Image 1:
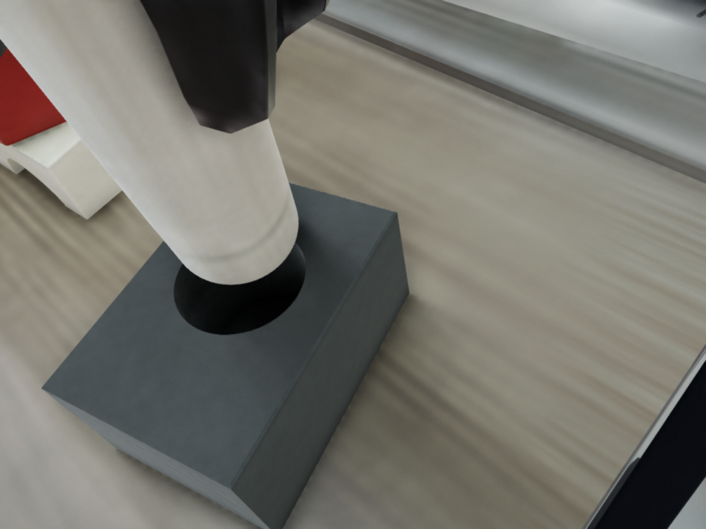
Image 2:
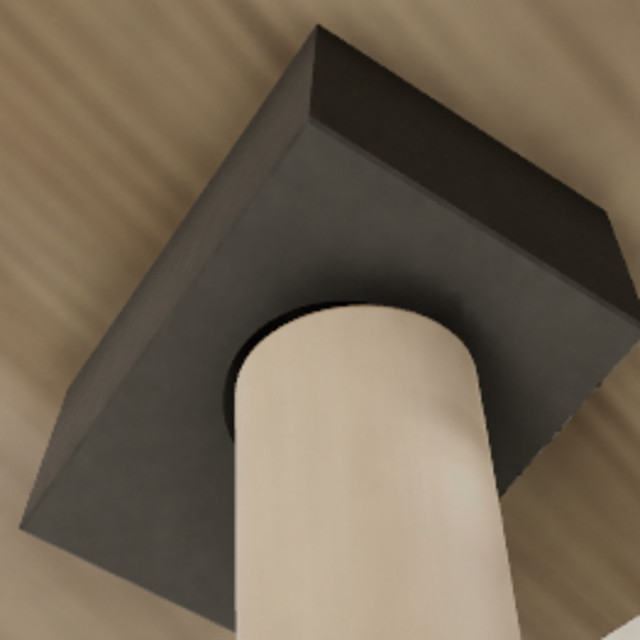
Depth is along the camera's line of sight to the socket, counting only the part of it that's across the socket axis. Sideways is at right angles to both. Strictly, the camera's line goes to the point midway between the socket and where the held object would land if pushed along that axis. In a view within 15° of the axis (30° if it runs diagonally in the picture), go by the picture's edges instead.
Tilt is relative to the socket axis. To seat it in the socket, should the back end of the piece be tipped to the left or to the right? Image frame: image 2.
left
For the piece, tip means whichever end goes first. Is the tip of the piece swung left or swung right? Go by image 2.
It's swung left.
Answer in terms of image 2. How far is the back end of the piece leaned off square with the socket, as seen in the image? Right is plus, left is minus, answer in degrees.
5°
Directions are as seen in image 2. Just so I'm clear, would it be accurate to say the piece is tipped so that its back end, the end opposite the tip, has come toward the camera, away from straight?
No
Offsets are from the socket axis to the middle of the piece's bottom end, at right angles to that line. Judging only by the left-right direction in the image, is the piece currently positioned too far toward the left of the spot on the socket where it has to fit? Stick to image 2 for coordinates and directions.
No
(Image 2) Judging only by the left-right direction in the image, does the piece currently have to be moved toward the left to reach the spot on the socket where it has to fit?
Yes
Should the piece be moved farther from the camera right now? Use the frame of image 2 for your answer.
Yes
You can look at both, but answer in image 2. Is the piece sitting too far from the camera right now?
No
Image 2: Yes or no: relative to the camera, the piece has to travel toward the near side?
No
